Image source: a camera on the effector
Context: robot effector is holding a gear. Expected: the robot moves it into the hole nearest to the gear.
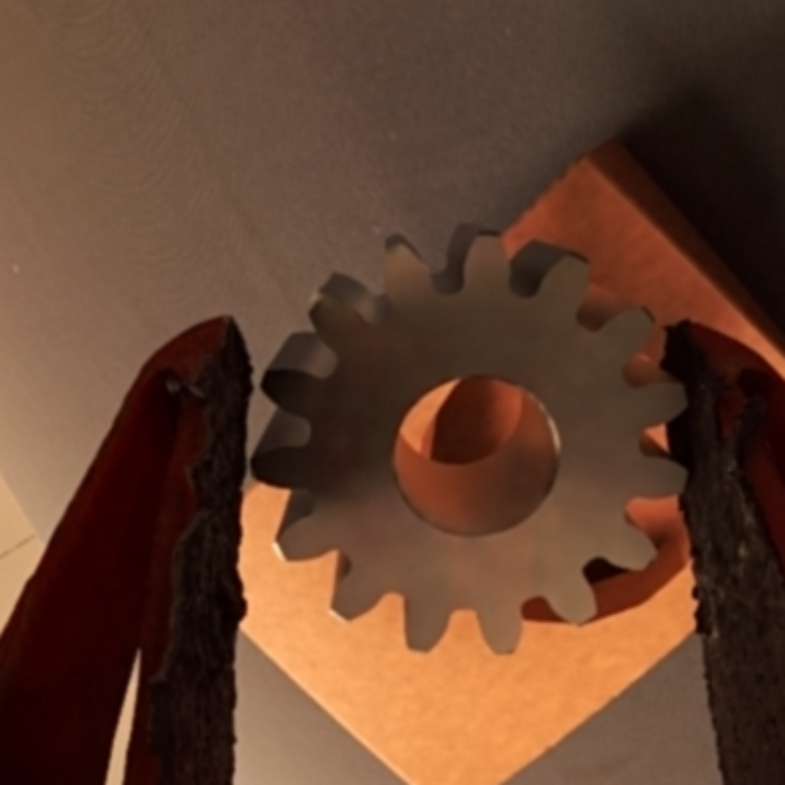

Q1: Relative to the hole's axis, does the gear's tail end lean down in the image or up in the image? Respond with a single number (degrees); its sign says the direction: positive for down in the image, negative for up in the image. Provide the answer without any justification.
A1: 0
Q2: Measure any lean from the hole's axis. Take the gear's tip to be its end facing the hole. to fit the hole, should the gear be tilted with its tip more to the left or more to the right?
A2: right
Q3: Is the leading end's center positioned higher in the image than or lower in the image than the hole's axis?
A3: Higher
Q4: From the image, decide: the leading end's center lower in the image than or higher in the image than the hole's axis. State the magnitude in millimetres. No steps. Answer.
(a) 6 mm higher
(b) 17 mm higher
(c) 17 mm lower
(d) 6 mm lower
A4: b
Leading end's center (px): (457, 402)
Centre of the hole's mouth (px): (565, 487)
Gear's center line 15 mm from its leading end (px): (467, 432)
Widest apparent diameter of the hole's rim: 301 px
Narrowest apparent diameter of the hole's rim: 284 px
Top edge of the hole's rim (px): (569, 336)
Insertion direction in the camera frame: [0.19, 0.00, 0.98]
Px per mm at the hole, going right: 7.0
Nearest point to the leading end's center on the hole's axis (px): (564, 537)
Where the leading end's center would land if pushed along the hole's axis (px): (474, 371)
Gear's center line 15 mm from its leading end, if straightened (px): (441, 430)
